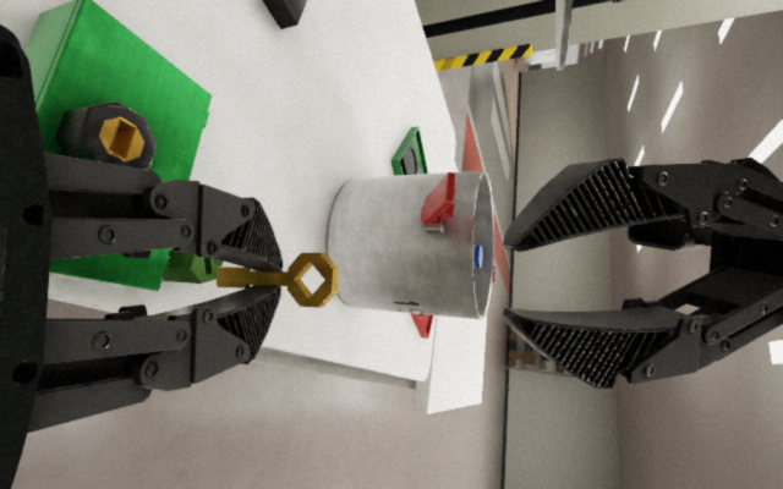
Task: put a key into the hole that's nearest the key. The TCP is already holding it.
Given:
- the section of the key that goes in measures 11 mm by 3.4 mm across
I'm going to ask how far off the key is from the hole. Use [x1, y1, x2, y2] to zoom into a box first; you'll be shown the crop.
[160, 210, 290, 340]
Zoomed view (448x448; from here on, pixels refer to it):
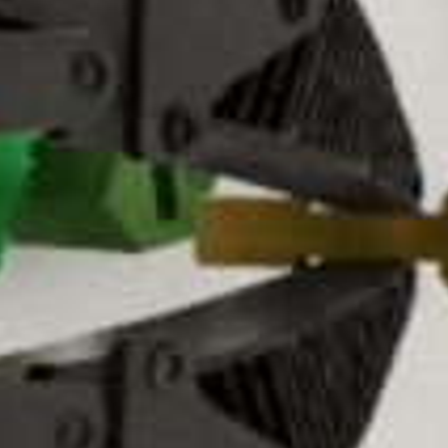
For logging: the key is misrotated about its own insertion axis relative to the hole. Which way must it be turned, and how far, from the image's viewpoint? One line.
counterclockwise 13 degrees
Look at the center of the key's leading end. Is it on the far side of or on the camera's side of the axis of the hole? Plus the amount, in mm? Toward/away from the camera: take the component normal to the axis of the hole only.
camera's side, 3 mm
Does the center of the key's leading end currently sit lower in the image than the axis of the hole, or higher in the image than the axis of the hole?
lower
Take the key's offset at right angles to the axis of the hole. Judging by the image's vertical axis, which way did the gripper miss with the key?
Down
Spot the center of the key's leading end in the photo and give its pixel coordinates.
[196, 230]
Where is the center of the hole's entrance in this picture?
[164, 186]
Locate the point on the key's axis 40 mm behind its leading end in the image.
[399, 235]
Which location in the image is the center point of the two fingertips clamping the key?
[372, 233]
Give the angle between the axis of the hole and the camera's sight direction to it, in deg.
42°
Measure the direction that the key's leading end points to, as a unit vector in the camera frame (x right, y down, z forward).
[-0.92, 0.01, 0.38]
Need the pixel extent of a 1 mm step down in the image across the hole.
6.1
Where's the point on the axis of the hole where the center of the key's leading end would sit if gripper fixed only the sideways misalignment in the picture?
[214, 189]
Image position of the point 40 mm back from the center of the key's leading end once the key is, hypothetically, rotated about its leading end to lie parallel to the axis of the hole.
[400, 243]
